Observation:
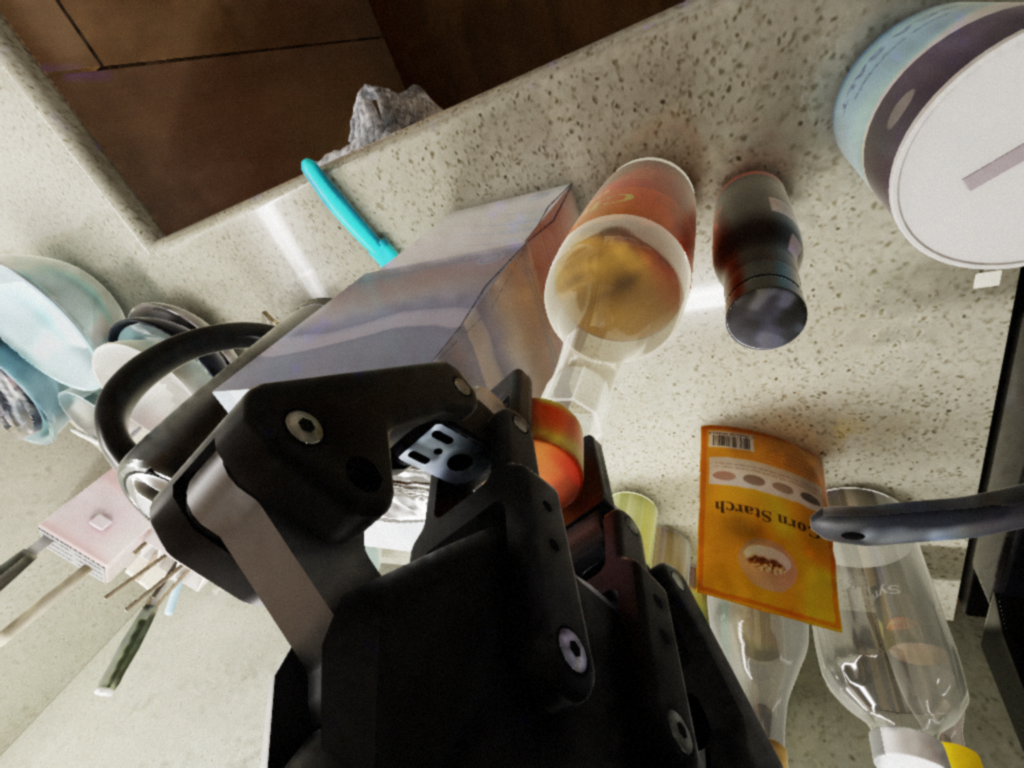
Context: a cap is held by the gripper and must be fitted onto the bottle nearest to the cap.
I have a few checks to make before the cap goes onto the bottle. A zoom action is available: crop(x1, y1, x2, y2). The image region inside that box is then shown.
crop(450, 330, 630, 510)
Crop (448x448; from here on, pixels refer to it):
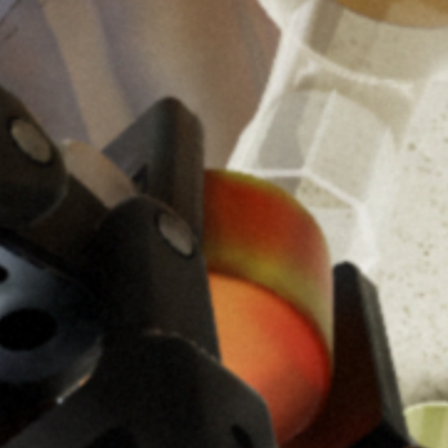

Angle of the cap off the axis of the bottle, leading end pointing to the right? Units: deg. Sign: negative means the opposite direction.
-8.3

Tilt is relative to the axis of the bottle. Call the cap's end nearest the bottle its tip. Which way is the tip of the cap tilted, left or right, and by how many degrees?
Left, 8.3 degrees

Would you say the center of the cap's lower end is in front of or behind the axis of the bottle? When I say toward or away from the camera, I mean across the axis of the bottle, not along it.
In front

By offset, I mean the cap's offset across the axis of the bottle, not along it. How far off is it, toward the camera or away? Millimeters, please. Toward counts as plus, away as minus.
+2.9 mm

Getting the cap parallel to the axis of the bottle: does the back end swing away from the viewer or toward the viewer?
Away

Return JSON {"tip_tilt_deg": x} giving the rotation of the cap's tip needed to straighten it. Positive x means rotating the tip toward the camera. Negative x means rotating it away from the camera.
{"tip_tilt_deg": 10.5}

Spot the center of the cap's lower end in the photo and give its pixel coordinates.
(218, 260)

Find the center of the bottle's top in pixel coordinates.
(292, 233)

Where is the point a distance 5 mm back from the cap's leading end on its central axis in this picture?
(214, 283)
